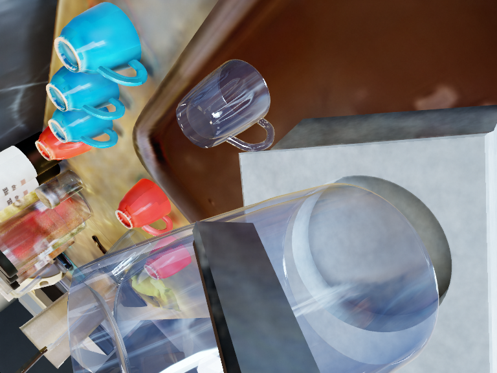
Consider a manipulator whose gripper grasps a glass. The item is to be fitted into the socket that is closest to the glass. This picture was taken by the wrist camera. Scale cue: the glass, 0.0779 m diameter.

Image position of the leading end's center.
[347, 273]
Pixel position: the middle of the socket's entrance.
[361, 254]
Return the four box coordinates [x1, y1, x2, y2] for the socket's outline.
[292, 175, 451, 332]
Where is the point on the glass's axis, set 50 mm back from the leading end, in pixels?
[257, 310]
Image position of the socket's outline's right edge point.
[451, 274]
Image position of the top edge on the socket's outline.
[366, 175]
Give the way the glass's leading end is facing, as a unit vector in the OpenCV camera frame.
[0.78, -0.11, 0.62]
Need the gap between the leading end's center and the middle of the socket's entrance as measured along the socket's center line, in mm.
36 mm
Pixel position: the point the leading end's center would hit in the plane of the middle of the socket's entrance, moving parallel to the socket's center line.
[374, 250]
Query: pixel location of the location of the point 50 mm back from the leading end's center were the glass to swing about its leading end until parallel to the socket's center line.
[287, 325]
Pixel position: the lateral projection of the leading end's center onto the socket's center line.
[333, 278]
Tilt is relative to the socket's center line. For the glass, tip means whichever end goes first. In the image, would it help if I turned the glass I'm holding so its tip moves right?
No
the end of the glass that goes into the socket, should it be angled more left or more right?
left
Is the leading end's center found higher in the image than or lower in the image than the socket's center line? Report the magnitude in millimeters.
higher, 4 mm
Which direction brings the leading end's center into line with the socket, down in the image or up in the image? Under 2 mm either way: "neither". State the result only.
down
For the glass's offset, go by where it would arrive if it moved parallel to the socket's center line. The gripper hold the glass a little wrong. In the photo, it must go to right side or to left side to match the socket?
Left side
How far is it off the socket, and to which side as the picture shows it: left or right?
6 mm to the right
